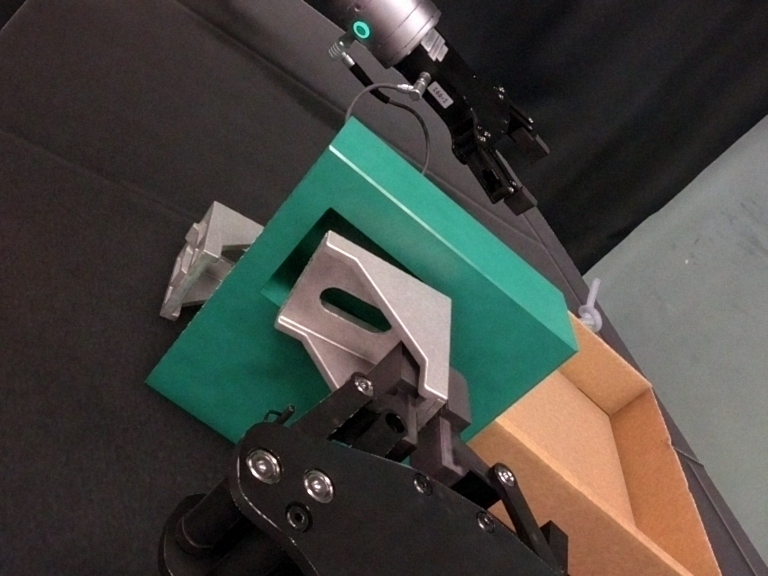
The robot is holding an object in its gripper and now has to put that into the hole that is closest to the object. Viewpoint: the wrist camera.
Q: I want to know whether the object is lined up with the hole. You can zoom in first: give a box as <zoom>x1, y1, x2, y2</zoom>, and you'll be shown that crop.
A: <zoom>120, 140, 520, 540</zoom>
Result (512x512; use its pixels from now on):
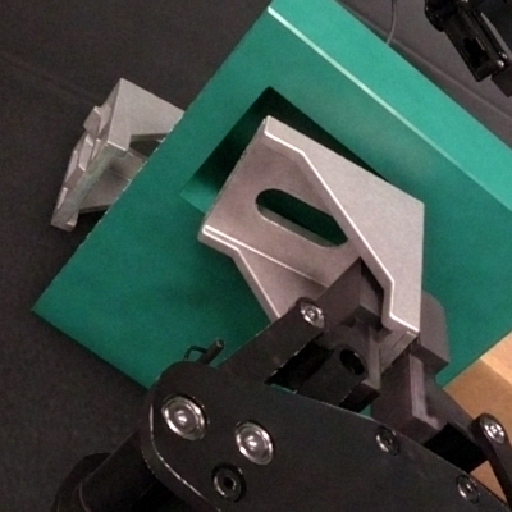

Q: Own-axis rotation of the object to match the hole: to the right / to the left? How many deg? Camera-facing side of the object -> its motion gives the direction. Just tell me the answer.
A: 8.5 degrees right

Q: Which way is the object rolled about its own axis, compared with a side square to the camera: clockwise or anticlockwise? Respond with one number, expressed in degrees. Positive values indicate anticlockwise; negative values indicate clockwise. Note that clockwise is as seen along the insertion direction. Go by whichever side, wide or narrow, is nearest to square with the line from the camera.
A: -18.1

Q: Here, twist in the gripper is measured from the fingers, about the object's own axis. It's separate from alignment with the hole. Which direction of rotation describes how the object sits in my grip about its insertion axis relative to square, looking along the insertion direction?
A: Counterclockwise

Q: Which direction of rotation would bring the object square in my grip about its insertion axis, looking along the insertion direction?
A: Clockwise

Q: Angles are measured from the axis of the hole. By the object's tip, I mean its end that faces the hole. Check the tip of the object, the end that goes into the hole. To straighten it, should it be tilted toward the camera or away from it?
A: Away from it

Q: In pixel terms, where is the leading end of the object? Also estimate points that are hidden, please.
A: (314,207)

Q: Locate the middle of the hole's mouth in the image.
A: (295,198)

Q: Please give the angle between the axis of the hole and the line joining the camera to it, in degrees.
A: 29.3

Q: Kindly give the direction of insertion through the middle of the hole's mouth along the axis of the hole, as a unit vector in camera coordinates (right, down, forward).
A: [0.11, -0.45, 0.88]

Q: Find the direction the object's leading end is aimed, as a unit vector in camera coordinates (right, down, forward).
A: [0.12, -0.59, 0.80]

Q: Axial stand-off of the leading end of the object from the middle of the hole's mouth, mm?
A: 3.2 mm

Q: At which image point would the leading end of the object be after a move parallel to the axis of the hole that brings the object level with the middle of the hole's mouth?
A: (316,200)
